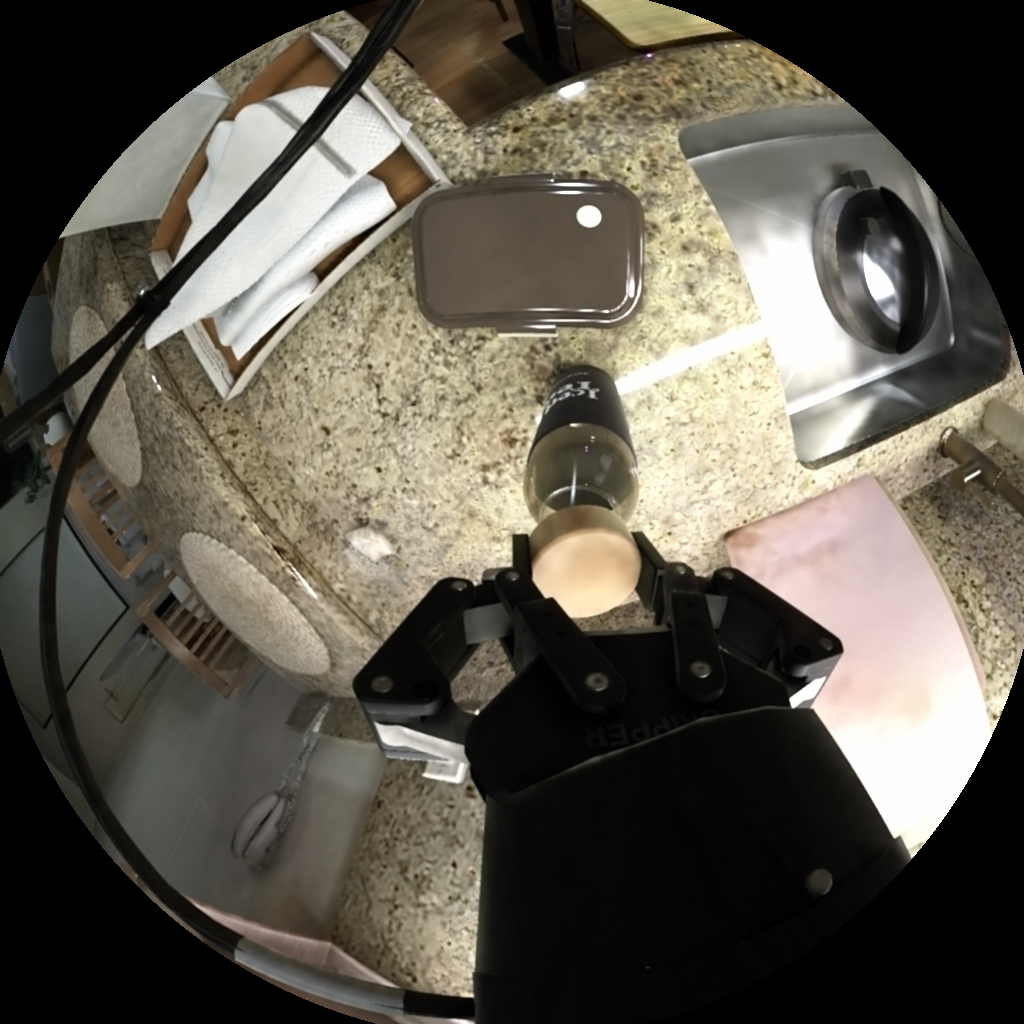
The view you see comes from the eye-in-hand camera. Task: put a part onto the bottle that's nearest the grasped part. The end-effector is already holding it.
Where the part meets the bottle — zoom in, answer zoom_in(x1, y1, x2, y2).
zoom_in(500, 460, 660, 620)
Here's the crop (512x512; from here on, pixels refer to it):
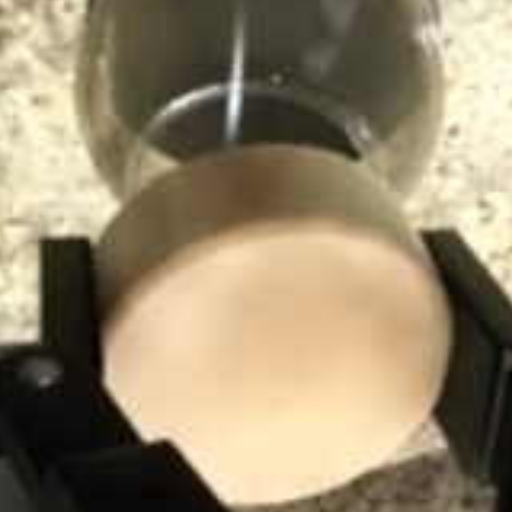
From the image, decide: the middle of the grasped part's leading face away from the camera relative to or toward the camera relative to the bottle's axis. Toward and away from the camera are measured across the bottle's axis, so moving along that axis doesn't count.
Away
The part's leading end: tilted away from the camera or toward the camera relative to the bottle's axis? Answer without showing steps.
Away
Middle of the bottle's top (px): [253, 194]
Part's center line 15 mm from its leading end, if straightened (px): [246, 357]
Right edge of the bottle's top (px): [383, 202]
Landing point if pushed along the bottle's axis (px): [256, 208]
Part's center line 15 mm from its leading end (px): [268, 351]
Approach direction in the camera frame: [0.19, -0.57, 0.80]
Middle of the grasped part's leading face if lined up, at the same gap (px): [248, 272]
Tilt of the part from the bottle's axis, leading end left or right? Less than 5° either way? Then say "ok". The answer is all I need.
Left
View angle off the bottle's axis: 36°
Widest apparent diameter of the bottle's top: 259 px
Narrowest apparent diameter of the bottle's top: 209 px
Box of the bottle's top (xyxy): [125, 82, 384, 293]
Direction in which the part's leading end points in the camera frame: [-0.01, -0.51, 0.86]
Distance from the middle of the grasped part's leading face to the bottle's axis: 2.7 mm
